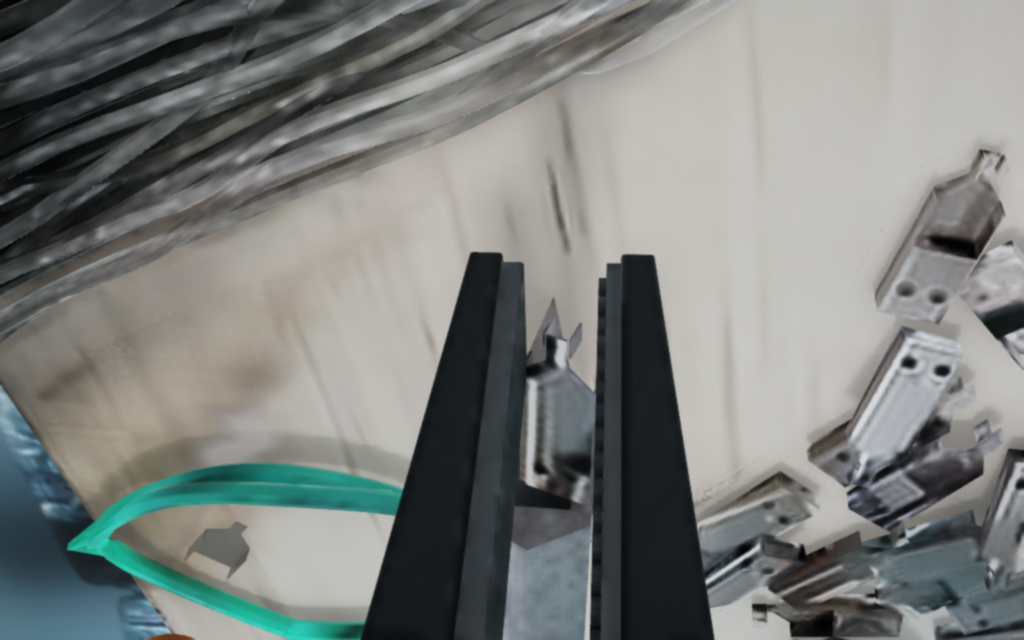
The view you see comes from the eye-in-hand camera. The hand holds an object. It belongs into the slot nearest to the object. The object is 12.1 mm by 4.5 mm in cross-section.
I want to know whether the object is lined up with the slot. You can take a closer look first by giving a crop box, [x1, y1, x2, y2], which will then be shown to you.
[420, 290, 690, 560]
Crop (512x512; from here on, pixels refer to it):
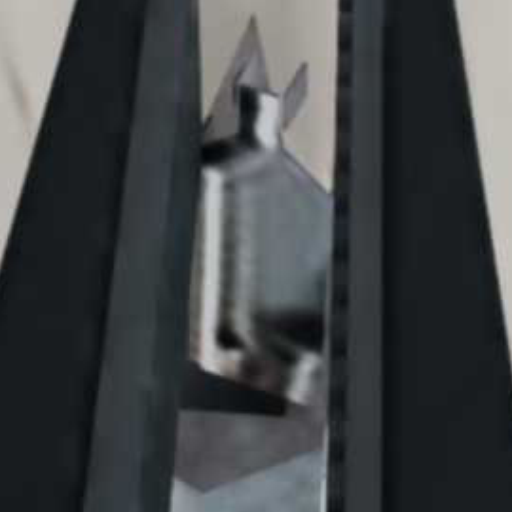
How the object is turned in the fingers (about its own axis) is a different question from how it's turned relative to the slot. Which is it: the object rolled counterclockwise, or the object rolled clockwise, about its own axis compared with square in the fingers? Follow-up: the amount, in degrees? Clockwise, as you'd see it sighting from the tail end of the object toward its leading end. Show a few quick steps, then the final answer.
Across its leading end, its midline runs from (200, 346) to (330, 391)
Square in the fingers, that would run from (194, 365) to (335, 372)
So it's rolled about 21° clockwise
Answer: 21 degrees clockwise
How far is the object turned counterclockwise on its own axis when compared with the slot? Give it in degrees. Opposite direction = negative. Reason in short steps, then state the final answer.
Across its leading end, its midline runs from (200, 346) to (330, 391)
Matched to the slot, that would run from (194, 364) to (335, 373)
So it's rolled about 19° clockwise
Answer: -19
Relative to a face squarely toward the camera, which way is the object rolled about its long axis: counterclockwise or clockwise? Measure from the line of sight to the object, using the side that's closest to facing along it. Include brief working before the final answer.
Across its leading end, its midline runs from (200, 346) to (330, 391)
Square to the camera, that would run from (194, 367) to (335, 370)
So it's rolled about 22° clockwise
Answer: clockwise
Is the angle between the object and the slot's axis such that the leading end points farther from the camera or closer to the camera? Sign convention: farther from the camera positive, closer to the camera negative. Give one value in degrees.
0
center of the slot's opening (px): (213, 387)
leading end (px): (264, 368)
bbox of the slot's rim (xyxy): [137, 359, 289, 417]
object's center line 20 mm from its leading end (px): (267, 209)
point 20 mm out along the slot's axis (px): (214, 232)
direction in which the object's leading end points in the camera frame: [0.02, 0.73, 0.68]
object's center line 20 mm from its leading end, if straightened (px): (268, 210)
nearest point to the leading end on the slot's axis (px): (213, 367)
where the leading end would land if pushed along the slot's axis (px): (264, 389)
